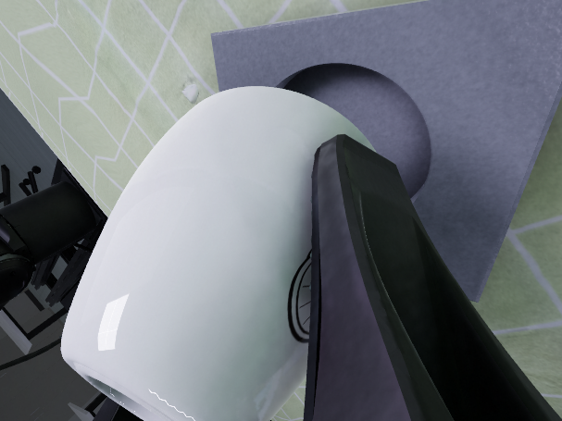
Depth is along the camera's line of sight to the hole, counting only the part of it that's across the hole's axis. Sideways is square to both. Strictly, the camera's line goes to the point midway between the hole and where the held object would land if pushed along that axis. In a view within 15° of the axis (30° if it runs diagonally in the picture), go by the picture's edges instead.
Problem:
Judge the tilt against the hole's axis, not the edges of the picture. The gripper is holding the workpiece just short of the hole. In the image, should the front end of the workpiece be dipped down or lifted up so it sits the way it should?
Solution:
down
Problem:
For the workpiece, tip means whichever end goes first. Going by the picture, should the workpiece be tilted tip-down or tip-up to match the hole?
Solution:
tip-down
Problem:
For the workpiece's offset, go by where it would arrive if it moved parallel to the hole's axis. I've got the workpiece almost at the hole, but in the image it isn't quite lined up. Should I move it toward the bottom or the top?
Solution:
bottom
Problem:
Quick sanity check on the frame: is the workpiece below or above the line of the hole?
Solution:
Above
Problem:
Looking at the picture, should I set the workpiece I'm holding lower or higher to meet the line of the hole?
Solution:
lower
